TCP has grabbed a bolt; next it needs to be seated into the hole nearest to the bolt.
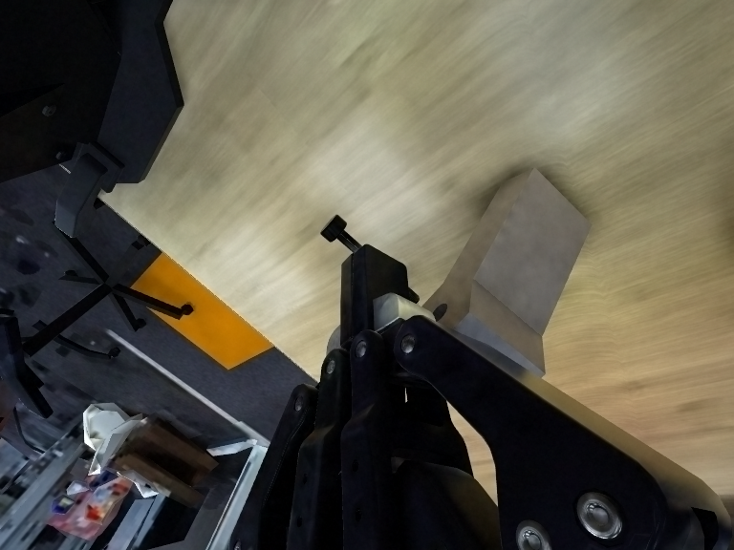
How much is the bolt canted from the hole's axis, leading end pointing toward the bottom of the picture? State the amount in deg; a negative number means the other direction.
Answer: +2.8

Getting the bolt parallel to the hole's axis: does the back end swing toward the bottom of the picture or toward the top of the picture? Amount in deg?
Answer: down, 2.8°

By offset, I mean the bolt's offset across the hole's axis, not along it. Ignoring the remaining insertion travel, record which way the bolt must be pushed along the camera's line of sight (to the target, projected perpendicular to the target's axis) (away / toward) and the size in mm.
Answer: Toward, 5 mm

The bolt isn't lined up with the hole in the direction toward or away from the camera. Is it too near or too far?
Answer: Too far

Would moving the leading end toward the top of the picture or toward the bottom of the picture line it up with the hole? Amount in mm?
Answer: up, 2 mm

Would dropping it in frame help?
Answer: No

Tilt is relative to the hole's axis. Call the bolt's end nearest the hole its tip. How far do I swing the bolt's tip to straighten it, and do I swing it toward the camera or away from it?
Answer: 1.9°, toward the camera

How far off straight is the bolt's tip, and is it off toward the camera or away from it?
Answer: 1.9°, away from the camera

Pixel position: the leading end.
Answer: [416, 301]

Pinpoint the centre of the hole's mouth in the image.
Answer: [438, 312]

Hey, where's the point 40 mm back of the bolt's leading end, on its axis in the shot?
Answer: [342, 235]

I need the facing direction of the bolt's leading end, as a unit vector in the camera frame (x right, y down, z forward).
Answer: [0.73, 0.63, 0.26]

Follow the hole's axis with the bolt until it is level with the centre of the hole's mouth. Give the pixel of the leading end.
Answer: [431, 312]

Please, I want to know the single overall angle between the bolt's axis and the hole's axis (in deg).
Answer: 3.4°
